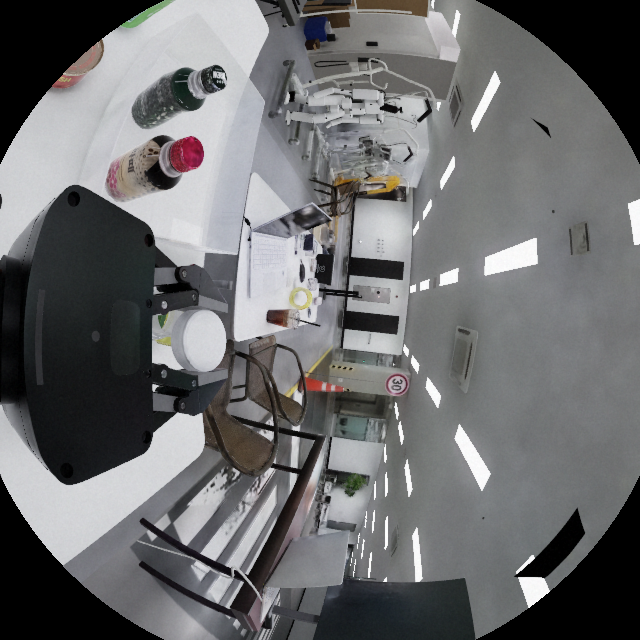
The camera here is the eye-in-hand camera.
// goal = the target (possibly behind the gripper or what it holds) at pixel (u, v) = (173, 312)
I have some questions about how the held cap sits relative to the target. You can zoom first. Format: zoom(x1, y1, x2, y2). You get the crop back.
zoom(100, 260, 270, 430)
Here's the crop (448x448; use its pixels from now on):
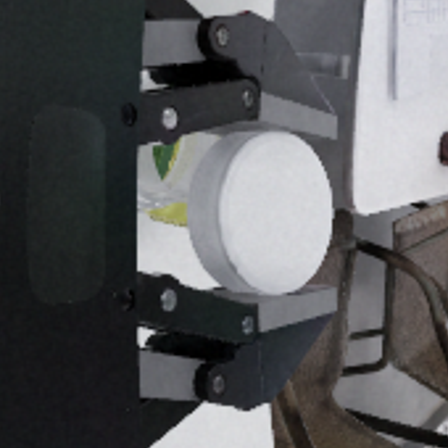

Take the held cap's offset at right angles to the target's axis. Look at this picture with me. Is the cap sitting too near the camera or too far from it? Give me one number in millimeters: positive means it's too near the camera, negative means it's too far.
+3 mm

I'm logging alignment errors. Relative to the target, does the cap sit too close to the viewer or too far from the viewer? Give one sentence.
It sits too close to the viewer.

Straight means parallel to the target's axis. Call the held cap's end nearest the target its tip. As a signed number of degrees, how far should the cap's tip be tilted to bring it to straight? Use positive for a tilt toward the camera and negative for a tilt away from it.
+8.8°

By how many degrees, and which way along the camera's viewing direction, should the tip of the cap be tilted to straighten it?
8.8° toward the camera

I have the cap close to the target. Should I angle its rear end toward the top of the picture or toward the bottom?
Bottom
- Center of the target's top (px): (194, 138)
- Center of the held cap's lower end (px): (248, 212)
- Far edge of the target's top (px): (235, 148)
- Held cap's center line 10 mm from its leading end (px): (276, 212)
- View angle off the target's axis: 44.9°
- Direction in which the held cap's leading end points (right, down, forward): [-0.95, 0.04, 0.32]
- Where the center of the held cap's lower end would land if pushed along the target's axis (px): (179, 197)
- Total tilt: 11.2°
